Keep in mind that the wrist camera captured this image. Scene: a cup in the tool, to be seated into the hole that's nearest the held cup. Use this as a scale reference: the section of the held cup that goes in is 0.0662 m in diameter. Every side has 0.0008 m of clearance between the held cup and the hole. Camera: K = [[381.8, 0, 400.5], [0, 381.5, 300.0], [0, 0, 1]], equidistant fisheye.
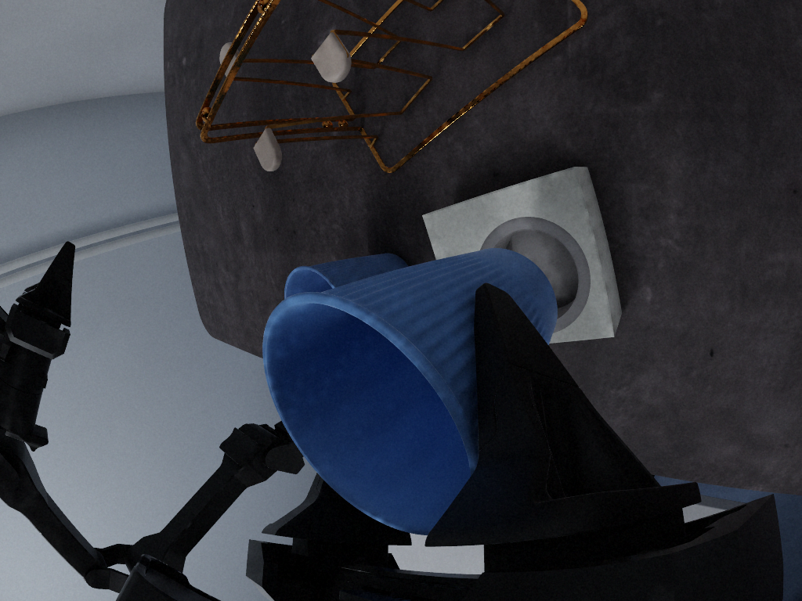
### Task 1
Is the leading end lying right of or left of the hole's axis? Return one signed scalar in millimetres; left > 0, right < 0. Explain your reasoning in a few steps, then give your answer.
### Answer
Leading end at [502, 304], hole at [530, 278]
Gap along the axis ≈ 77.1 mm
Pushed straight in, it lands at [546, 268]
Its miss has a component of 14.0 px right
Scale that way ≈ 1.4 px/mm
Offset = 14.0 / 1.4 = 10.0 mm
=> -10.0
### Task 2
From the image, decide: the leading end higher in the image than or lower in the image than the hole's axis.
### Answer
Higher
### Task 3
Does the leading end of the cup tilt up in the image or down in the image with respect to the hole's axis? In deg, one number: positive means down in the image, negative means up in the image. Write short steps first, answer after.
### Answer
Leading end at [502, 304]
50 mm back along its center line: [452, 348]
If it were straight, that would be at [452, 345]
The difference has a component of 3.0 px down in the image
At about 2.21 px/mm, that's 3.0 / 2.21 = 1.4 mm
Its back end leans asin(1.4 / 50) = 2° that way, so its leading end points up in the image
=> -2
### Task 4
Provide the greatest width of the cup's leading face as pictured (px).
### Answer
116 px
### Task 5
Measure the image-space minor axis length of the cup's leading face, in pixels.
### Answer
99 px
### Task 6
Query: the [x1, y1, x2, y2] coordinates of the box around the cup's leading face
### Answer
[452, 247, 557, 356]
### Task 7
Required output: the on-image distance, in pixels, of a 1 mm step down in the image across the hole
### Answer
1.4
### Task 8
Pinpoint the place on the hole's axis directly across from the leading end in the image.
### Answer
[482, 316]
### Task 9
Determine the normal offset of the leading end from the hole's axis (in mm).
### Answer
13.7 mm
